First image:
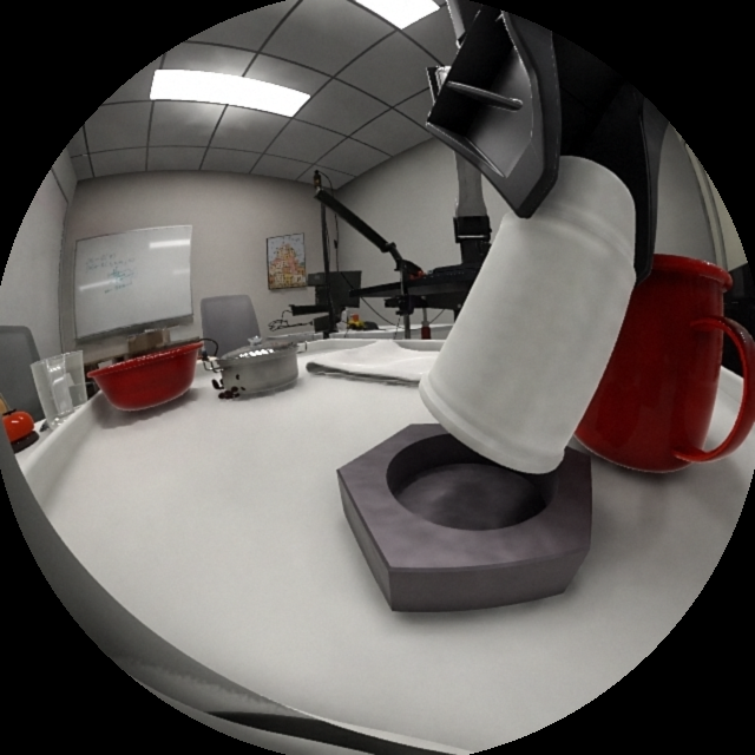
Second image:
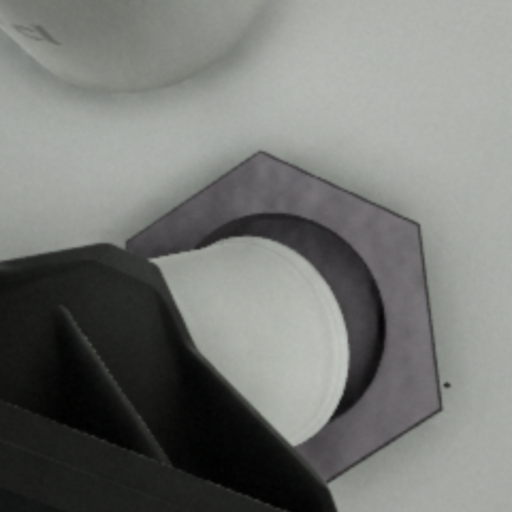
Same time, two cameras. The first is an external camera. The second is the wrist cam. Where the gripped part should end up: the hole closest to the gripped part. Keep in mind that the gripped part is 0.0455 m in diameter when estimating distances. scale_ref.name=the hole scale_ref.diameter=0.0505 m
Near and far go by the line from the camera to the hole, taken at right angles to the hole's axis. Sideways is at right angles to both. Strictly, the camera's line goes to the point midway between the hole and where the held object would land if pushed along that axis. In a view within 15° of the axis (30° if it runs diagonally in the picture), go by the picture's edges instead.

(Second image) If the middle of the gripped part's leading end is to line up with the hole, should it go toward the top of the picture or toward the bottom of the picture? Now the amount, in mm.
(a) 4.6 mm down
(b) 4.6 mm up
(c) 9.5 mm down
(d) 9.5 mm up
b
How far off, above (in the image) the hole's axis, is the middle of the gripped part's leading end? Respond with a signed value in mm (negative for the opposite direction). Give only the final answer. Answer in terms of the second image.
-4.6
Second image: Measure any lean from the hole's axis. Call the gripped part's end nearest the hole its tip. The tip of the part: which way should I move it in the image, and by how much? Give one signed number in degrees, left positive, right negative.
25°
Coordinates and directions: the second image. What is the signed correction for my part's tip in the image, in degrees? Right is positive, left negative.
-25°
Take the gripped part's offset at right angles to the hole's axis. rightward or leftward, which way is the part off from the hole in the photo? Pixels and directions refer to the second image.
leftward
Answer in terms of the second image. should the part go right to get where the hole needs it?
yes
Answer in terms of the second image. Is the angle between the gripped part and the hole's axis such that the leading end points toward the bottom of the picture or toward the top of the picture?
up
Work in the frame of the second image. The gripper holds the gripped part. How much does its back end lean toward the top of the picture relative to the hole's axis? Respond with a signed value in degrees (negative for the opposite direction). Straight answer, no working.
-6
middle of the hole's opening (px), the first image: (473, 468)
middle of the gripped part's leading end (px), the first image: (492, 417)
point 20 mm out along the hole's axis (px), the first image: (477, 403)
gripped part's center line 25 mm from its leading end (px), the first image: (535, 335)
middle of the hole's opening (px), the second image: (273, 320)
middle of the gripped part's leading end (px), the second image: (254, 340)
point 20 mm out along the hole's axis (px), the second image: (264, 319)
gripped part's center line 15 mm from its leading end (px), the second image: (216, 348)
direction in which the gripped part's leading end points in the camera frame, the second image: [0.65, 0.10, 0.75]
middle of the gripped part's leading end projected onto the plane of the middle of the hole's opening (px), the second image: (261, 340)
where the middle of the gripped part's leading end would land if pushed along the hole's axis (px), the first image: (488, 463)
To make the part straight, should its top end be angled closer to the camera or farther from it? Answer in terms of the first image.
It should be angled farther from the camera.
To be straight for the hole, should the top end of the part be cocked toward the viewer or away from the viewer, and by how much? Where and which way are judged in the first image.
Away from the viewer, 2°
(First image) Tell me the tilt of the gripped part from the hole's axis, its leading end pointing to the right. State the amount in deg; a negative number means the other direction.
-26
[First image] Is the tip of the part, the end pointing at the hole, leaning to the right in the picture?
No
